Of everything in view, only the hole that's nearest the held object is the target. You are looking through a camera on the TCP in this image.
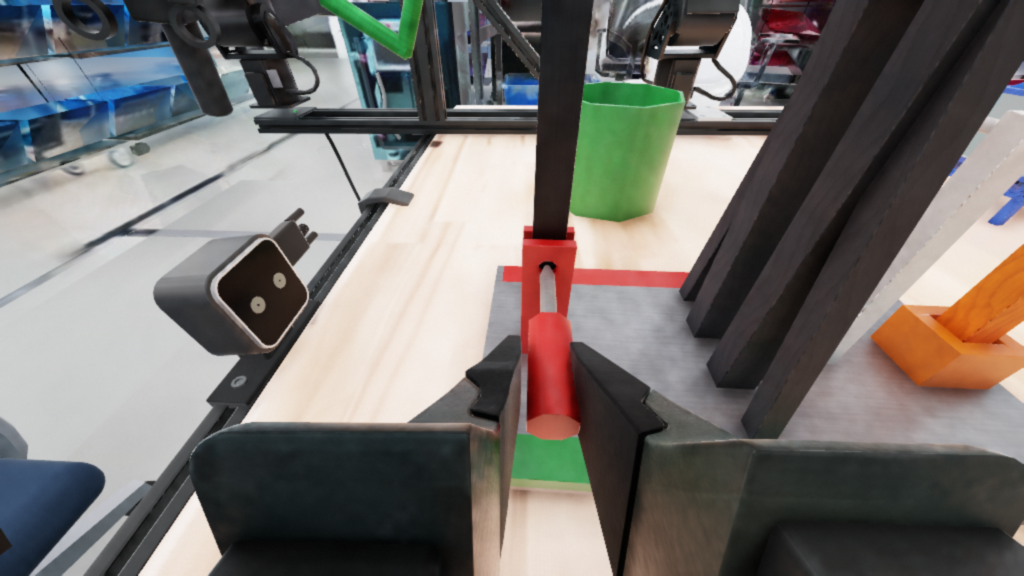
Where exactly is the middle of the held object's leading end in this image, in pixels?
(546, 267)
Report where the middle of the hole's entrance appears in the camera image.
(547, 269)
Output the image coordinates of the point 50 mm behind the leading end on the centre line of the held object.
(550, 367)
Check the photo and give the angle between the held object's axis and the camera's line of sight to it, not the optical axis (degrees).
38°
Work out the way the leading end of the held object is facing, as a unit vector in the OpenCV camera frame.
[0.05, -0.66, 0.75]
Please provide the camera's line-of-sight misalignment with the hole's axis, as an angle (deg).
37°
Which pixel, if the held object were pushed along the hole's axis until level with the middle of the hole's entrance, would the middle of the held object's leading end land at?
(546, 264)
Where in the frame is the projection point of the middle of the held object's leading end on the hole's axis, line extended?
(547, 272)
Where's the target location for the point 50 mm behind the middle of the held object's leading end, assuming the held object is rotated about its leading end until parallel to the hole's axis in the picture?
(549, 366)
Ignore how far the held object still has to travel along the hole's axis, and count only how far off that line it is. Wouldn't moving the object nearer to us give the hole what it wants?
No
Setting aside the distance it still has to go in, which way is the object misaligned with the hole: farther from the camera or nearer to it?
Nearer
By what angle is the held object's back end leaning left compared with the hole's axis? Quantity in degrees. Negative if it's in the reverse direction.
-1
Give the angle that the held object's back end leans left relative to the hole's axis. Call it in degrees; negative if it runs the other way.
-1
